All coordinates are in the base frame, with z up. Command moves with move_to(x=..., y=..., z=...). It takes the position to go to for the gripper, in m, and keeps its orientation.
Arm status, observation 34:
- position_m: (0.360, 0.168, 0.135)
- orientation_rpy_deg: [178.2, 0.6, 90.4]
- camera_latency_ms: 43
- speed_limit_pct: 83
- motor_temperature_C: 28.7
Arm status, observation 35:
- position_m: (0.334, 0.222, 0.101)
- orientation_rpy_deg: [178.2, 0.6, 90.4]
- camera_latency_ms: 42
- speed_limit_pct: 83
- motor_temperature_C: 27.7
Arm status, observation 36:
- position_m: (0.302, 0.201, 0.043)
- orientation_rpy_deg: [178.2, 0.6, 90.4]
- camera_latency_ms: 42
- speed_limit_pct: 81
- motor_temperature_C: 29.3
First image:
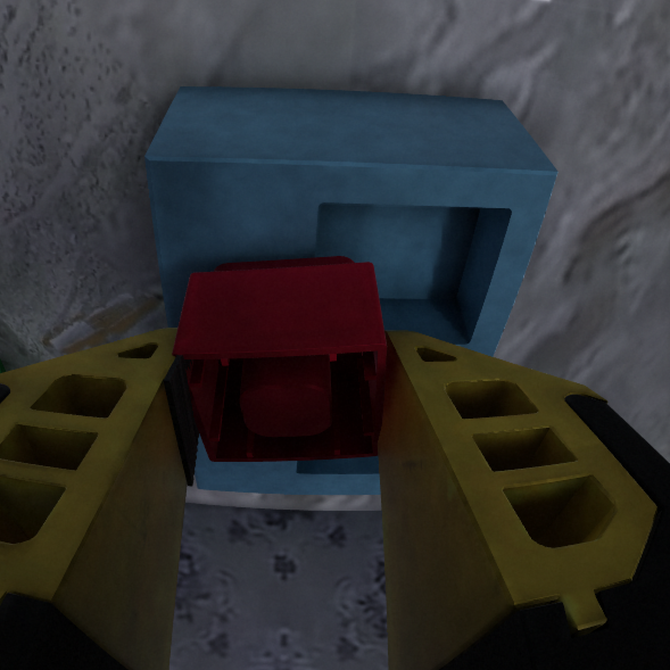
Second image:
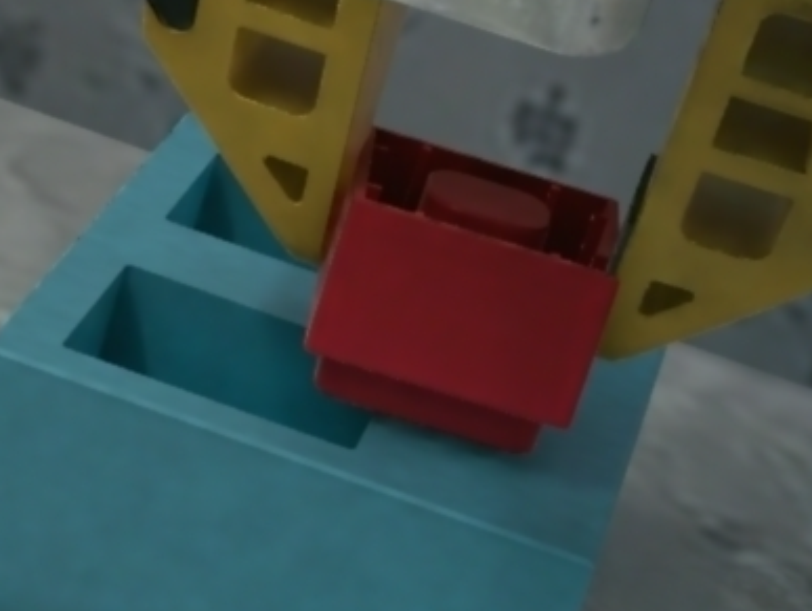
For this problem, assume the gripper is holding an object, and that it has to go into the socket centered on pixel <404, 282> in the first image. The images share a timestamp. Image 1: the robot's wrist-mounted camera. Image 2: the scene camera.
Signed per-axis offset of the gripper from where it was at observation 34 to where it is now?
(-0.058, 0.033, -0.092)
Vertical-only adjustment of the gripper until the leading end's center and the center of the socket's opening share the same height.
move_to(x=0.302, y=0.201, z=0.042)
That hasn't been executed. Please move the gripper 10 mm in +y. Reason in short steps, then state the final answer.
Now at (0.302, 0.201, 0.043)
Move by (0.000, 0.010, 0.000)
x: 0.302 + 0.000 = 0.302
y: 0.201 + 0.010 = 0.211
z: 0.043 + 0.000 = 0.043
Answer: move_to(x=0.302, y=0.211, z=0.043)
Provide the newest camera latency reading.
42 ms
